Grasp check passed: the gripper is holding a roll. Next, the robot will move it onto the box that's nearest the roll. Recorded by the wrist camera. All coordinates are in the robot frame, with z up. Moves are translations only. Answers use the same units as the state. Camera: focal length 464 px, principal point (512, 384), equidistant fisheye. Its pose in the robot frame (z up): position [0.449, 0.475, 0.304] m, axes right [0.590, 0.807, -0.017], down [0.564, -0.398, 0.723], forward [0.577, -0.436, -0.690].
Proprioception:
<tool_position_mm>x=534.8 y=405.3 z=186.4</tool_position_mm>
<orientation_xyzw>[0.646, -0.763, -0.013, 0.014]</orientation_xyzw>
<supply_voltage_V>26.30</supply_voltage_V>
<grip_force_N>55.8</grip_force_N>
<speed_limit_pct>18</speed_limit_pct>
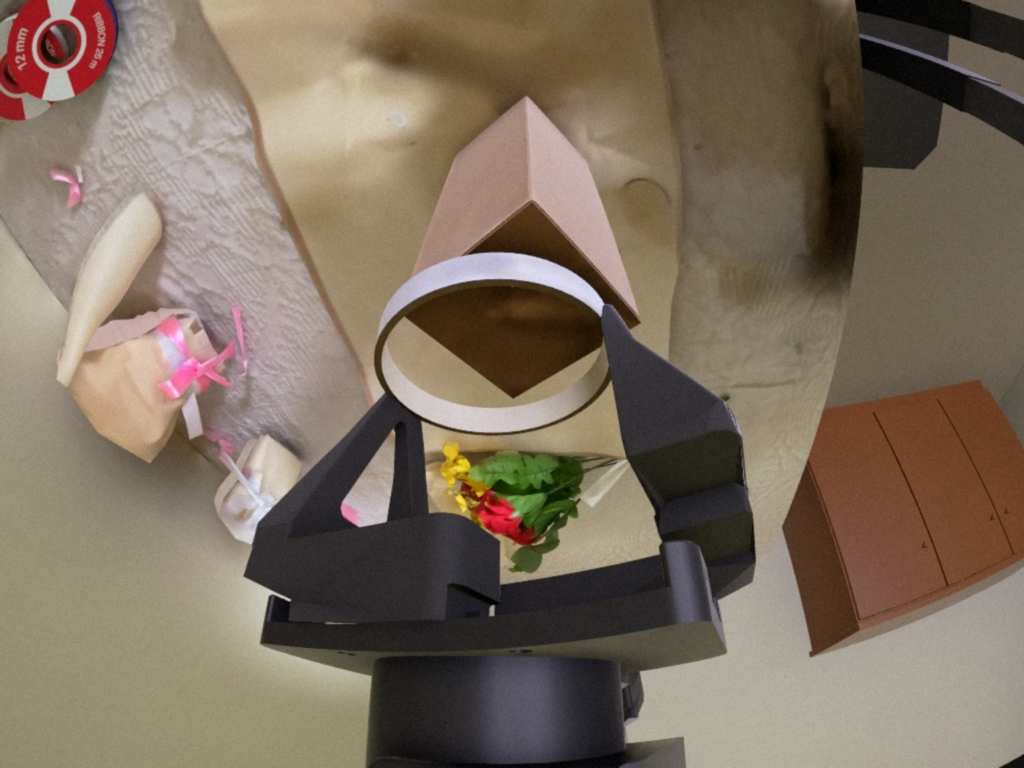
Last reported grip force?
55.8 N

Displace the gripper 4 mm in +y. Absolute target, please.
x=534.8 y=409.3 z=186.4
